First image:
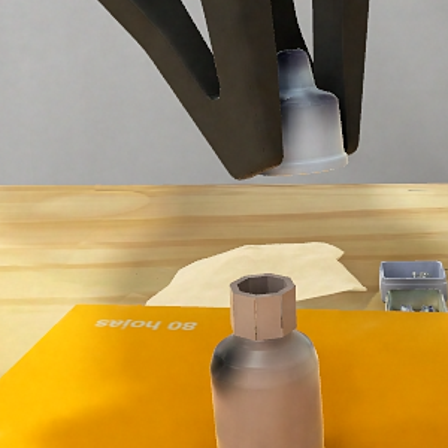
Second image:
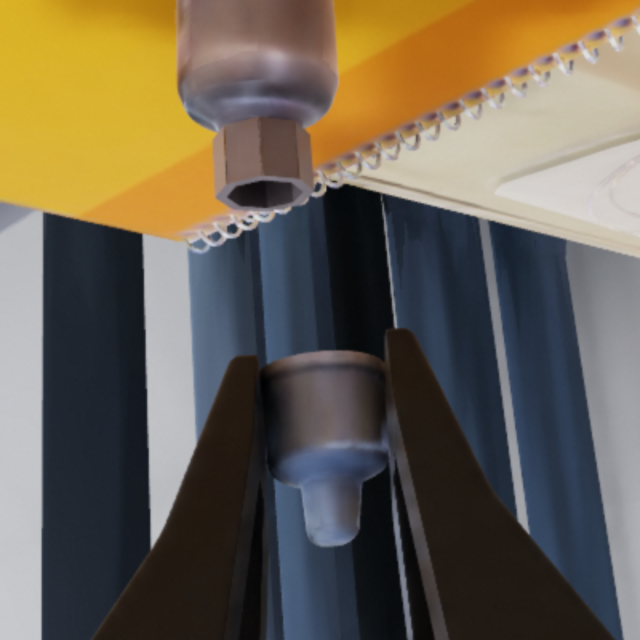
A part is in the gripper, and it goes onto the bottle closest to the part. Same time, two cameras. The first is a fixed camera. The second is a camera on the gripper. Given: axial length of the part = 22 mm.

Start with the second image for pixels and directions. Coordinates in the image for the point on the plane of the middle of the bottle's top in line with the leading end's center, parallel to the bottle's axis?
[308, 209]
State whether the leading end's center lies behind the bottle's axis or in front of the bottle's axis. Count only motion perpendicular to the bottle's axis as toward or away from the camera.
behind
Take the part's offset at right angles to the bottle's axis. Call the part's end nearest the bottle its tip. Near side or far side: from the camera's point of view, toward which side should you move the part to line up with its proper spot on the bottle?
Near side
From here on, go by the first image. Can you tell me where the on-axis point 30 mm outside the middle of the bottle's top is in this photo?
[257, 130]
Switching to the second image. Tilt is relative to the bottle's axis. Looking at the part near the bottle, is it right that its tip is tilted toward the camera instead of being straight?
No
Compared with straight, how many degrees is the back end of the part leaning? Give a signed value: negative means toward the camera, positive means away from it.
-7°
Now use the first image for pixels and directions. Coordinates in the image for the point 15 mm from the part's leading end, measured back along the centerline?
[293, 88]
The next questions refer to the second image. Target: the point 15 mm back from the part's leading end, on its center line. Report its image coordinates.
[329, 486]
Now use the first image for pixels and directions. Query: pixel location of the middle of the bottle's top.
[262, 285]
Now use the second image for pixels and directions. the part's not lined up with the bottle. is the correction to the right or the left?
to the left
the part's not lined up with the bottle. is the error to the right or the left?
to the right
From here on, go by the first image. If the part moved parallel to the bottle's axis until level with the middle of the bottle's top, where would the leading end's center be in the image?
[305, 288]
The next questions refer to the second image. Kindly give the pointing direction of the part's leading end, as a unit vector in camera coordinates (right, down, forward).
[-0.13, -0.88, 0.46]
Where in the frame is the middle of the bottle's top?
[265, 194]
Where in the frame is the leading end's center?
[321, 373]
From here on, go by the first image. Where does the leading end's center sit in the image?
[302, 168]
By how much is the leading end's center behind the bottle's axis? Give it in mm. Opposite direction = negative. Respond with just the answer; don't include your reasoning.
-2.4
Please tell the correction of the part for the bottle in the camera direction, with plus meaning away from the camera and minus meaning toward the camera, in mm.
+2.4 mm
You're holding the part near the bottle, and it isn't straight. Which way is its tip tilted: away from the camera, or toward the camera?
toward
